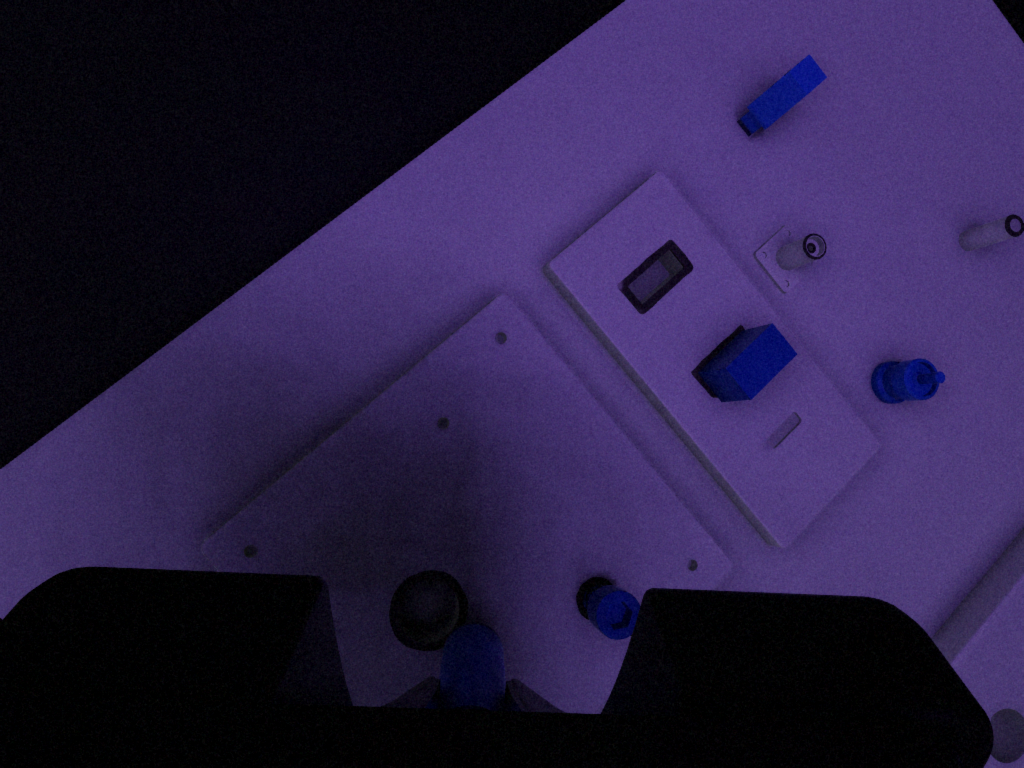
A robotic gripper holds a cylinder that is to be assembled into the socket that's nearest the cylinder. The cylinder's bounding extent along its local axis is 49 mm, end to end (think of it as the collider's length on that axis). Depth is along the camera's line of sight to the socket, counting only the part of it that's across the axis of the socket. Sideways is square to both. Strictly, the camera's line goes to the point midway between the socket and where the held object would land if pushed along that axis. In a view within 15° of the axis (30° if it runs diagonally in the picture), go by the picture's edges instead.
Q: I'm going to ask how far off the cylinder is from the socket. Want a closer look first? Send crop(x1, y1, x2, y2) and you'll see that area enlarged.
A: crop(410, 550, 610, 750)
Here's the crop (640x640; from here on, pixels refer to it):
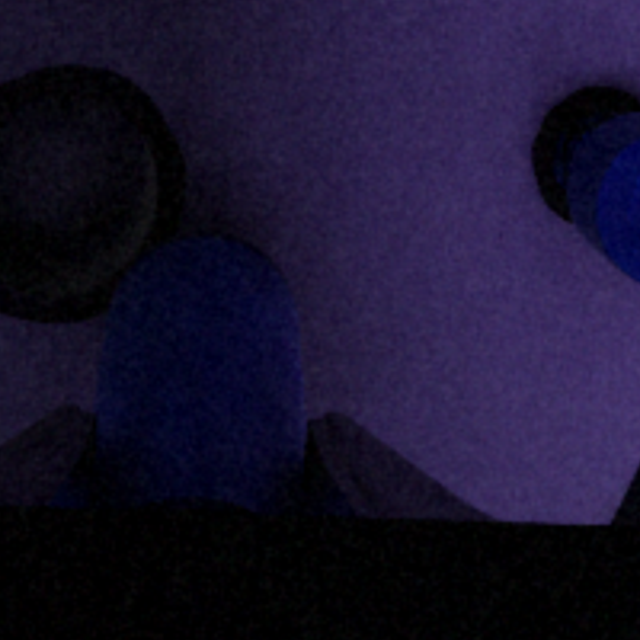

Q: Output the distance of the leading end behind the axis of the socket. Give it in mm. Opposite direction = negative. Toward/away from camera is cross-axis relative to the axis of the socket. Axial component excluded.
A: +13.0

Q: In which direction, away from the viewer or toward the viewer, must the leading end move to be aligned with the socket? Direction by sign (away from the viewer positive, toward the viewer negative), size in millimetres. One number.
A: -13.0

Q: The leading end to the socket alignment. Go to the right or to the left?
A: Left
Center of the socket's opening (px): (60, 196)
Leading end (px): (202, 324)
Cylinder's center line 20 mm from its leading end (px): (199, 425)
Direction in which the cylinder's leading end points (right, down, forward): [-0.04, 0.01, 1.00]

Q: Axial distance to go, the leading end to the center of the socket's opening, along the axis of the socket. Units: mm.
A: Unclear when looking along the axis: roughly 1 to 22 mm. A look from the side would settle it.
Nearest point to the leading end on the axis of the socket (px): (69, 219)
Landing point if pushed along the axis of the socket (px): (189, 296)
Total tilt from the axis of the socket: 10.4°
